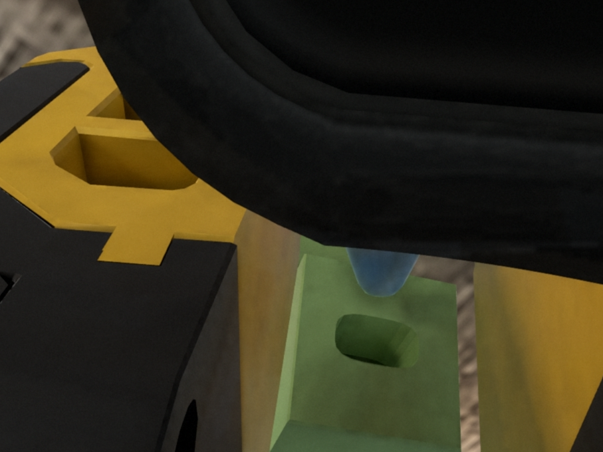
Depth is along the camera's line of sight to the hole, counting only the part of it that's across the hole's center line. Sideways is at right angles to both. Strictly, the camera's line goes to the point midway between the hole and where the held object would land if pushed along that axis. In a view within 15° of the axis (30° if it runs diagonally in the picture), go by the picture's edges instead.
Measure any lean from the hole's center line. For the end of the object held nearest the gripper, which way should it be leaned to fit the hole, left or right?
right
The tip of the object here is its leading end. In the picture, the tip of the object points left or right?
right
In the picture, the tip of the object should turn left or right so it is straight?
left
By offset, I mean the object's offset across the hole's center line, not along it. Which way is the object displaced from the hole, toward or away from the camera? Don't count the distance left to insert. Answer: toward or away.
away
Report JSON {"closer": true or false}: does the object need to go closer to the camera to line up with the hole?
{"closer": true}
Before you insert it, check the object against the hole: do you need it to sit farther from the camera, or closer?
Closer
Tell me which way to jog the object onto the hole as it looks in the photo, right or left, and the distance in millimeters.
Right, 3.9 millimeters
